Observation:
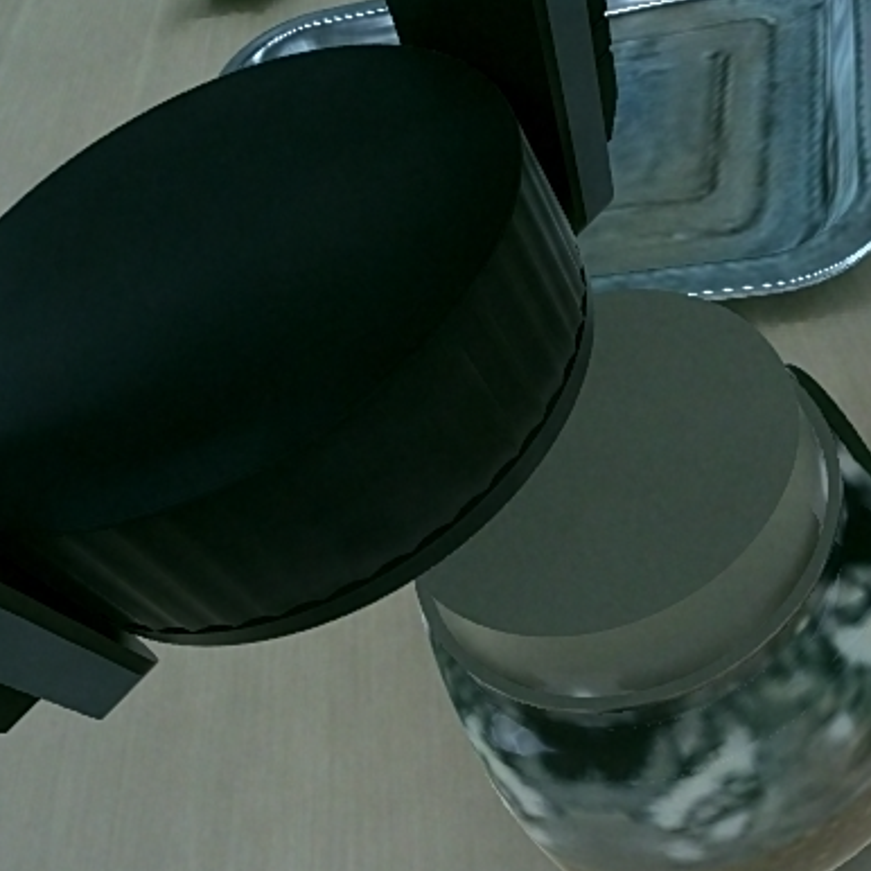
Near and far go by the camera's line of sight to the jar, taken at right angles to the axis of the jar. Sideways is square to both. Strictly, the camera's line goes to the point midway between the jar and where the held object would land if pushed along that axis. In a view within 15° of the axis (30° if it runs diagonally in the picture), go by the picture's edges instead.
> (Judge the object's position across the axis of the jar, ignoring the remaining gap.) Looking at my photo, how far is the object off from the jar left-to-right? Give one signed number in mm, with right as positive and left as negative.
-22.2 mm

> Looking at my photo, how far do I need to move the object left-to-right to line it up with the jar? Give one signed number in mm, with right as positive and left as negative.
+22.2 mm
